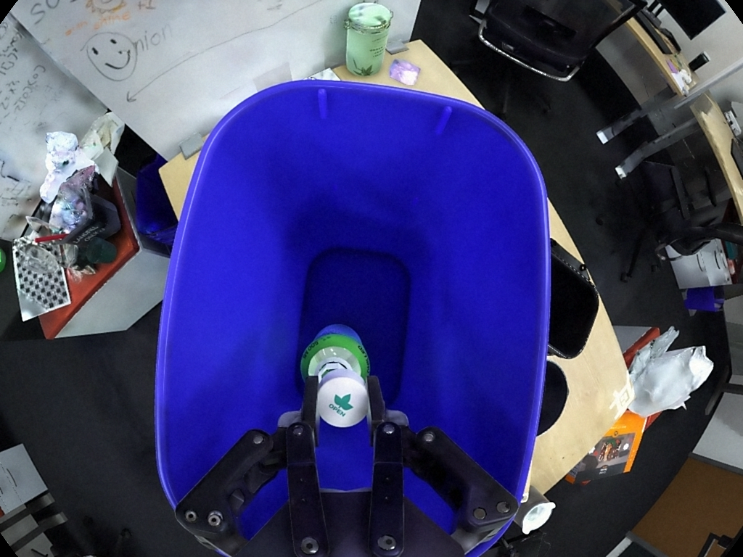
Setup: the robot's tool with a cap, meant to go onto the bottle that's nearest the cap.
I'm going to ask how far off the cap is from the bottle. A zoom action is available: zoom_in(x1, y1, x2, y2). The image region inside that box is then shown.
zoom_in(290, 320, 410, 440)
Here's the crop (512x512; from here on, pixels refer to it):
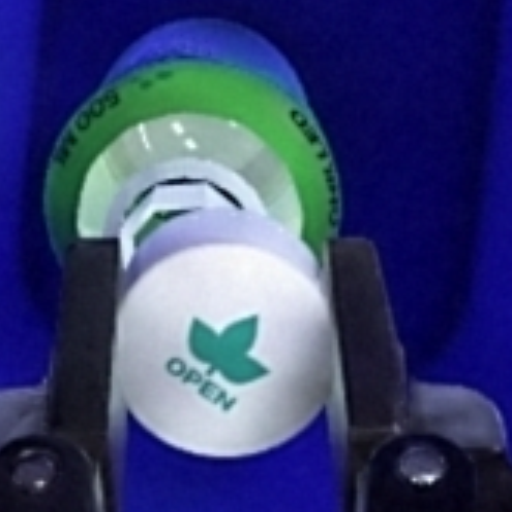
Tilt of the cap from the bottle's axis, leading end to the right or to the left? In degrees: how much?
0.6° left
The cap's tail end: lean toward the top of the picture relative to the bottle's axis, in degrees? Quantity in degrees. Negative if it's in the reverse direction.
-1.1
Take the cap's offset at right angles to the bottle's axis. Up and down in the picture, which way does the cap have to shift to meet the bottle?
Down
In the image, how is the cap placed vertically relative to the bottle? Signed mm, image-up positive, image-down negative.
+5 mm
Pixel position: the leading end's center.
(223, 307)
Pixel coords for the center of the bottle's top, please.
(183, 263)
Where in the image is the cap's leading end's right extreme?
(328, 306)
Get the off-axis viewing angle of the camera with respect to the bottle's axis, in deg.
14.0
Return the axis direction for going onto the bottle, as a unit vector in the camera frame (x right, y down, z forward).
[-0.09, 0.09, 0.99]
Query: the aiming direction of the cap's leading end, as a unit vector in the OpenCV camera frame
[-0.10, 0.07, 0.99]
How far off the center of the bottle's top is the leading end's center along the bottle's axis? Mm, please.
Hard to tell from nearly end-on: probably 32 to 57 mm. A side view would settle it.
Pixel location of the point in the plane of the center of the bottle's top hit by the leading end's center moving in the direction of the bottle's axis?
(223, 234)
